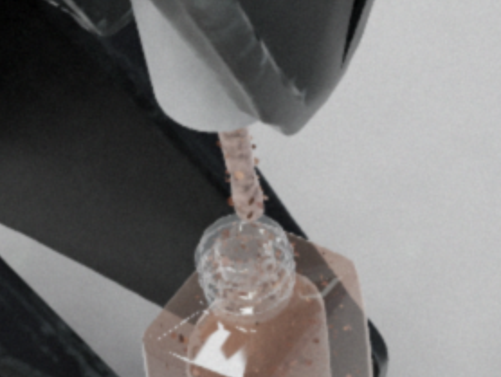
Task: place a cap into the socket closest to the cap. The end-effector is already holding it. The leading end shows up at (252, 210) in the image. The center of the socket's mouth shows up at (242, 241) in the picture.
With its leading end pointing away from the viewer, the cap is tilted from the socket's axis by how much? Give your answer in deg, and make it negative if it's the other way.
+8
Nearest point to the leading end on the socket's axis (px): (233, 181)
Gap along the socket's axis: 11 mm
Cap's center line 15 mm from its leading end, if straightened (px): (240, 118)
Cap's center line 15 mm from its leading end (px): (236, 133)
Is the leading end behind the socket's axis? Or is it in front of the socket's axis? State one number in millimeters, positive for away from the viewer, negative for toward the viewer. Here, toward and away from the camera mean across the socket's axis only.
-5
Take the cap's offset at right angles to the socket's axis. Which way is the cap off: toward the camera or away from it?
Toward the camera, 5 mm.
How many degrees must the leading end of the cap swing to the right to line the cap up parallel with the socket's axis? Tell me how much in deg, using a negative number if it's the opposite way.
-2
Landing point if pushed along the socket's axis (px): (261, 271)
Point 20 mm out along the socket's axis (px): (225, 124)
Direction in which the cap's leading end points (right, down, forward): [0.06, 0.60, 0.80]
